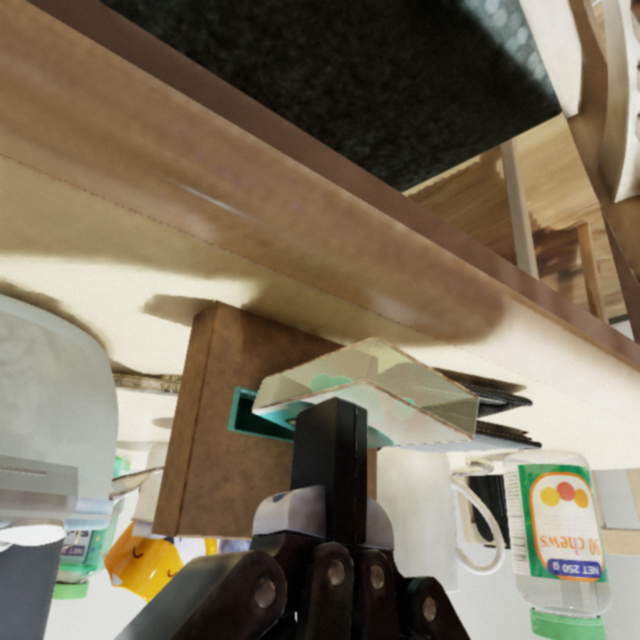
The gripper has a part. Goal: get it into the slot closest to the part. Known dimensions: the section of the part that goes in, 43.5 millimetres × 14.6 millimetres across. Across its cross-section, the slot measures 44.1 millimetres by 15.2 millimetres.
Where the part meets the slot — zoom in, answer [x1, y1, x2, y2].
[170, 230, 500, 560]
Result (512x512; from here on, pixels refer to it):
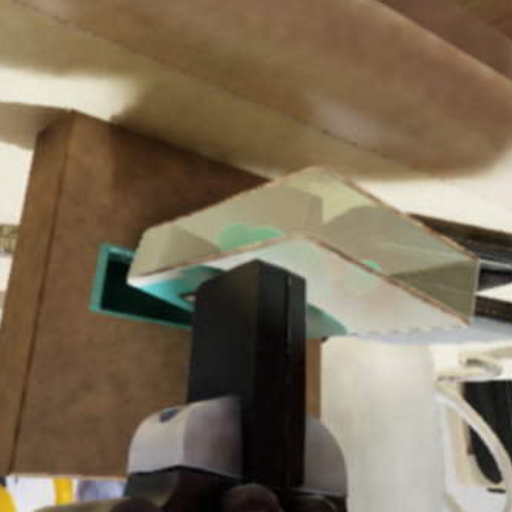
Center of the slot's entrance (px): [178, 293]
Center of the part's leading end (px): [204, 287]
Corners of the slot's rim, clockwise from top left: [107, 246], [245, 280], [242, 336], [99, 308]
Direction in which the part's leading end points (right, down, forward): [-0.54, 0.28, 0.79]
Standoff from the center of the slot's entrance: 5.4 mm
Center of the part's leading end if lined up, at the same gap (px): [190, 291]
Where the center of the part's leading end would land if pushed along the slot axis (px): [192, 290]

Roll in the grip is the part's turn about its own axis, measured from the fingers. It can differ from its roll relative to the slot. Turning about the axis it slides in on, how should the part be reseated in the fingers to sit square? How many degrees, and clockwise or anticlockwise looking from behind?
6.5 degrees anticlockwise

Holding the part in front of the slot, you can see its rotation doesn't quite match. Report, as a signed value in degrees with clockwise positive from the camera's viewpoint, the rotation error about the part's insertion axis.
+11.9 degrees

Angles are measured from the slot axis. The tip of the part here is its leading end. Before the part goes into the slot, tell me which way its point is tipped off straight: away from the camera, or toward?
Away

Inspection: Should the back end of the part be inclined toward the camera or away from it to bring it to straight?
The back end should be inclined 5.7° away from the camera.

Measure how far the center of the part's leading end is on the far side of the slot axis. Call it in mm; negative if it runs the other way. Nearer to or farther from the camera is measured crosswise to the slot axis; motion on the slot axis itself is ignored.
4.6
